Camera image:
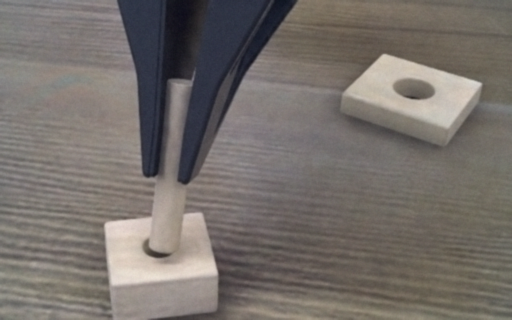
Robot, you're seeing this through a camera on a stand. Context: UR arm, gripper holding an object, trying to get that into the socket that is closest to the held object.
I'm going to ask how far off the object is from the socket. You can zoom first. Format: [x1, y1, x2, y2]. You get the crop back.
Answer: [40, 110, 250, 320]
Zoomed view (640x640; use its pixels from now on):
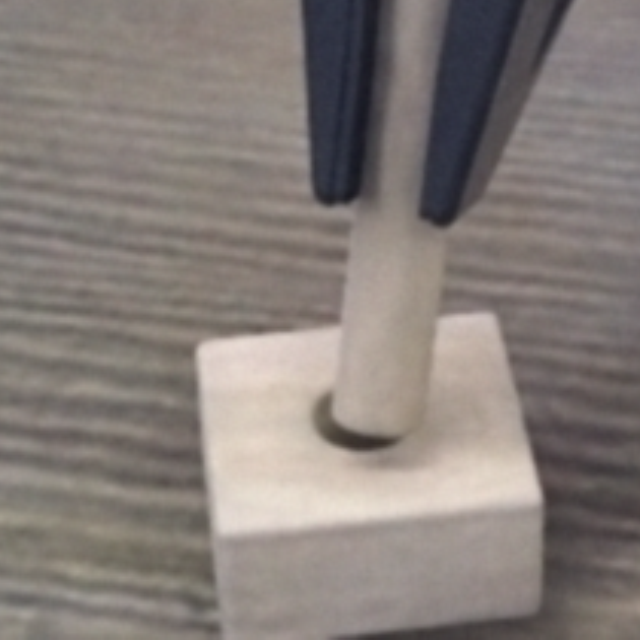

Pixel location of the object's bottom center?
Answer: x=377, y=421

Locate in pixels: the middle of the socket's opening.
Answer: x=365, y=412

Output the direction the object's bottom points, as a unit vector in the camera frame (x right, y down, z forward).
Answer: [-0.13, 0.96, 0.25]

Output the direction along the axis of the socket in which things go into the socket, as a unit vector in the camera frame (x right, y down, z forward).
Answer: [-0.05, 0.81, 0.58]

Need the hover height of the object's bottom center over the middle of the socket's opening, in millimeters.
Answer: 2 mm

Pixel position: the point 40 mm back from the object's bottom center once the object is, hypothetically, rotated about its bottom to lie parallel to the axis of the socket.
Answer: x=370, y=68

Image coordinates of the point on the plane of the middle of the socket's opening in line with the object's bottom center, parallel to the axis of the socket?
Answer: x=378, y=440

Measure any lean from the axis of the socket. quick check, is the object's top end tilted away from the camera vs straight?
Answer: yes

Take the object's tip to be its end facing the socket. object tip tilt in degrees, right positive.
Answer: -7

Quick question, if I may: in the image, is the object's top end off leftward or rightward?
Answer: It is off 7° rightward.

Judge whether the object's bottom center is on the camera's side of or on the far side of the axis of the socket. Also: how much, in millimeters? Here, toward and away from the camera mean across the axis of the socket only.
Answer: Camera's side, 4 mm

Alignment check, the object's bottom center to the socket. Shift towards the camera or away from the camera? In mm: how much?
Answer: Away, 4 mm
